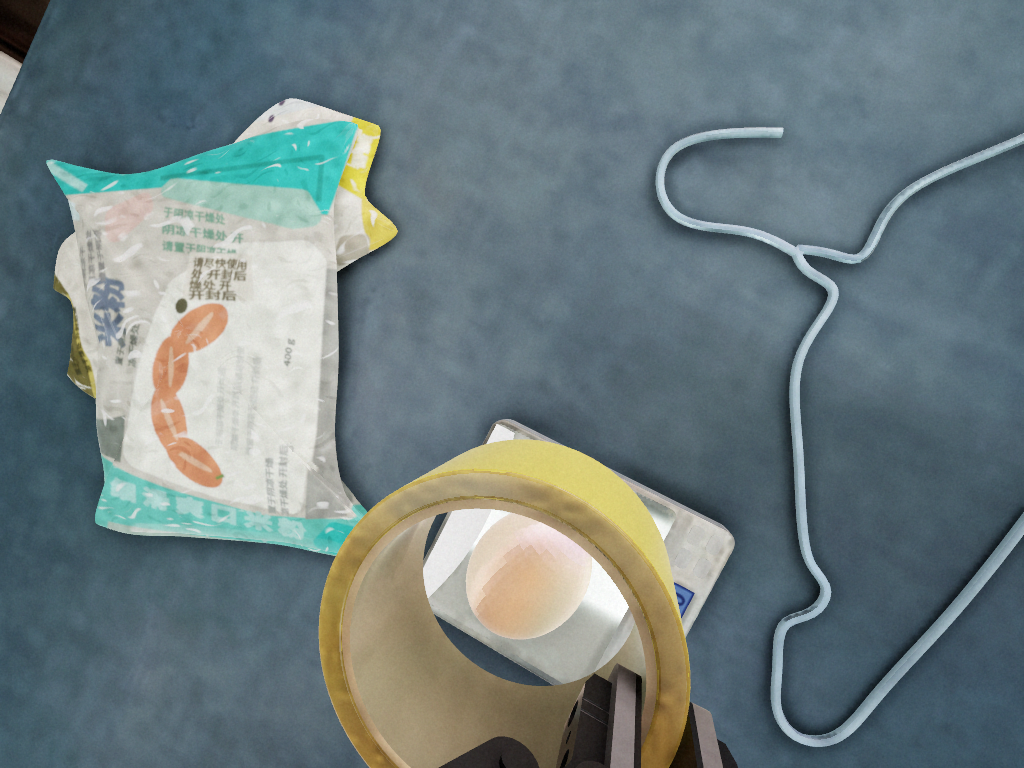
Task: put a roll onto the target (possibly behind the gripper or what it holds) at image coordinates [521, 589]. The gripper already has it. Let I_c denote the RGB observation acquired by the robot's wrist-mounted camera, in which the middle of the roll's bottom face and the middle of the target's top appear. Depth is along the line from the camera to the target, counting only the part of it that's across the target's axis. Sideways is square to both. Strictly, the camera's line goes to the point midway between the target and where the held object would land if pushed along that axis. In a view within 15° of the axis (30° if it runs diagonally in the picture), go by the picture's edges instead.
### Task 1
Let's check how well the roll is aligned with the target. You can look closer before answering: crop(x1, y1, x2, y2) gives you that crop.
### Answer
crop(190, 308, 650, 768)
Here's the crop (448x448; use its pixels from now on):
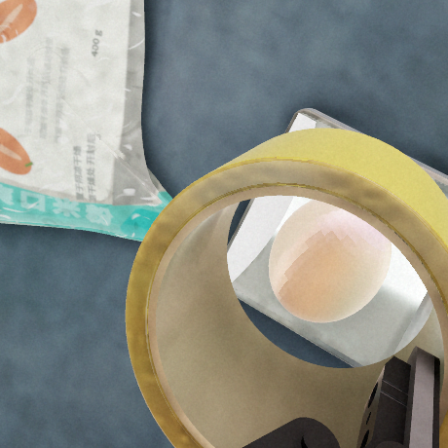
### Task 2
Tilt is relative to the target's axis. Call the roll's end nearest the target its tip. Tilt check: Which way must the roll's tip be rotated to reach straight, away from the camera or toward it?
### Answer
The tip must be rotated 5.6° away from the camera.
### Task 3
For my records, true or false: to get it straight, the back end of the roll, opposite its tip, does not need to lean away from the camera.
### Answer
True
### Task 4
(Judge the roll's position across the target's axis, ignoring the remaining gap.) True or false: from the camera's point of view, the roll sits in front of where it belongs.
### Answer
True
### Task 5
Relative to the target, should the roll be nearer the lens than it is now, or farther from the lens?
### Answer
Farther
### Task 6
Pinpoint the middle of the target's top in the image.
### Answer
(322, 274)
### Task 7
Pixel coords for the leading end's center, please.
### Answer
(327, 262)
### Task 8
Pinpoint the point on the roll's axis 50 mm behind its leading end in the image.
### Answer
(292, 338)
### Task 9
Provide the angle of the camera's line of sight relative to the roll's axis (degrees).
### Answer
26.2 degrees
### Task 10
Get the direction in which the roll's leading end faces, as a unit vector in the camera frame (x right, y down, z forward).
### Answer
[0.22, -0.05, 0.97]
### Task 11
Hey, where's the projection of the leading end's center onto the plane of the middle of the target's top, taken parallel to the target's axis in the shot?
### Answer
(331, 253)
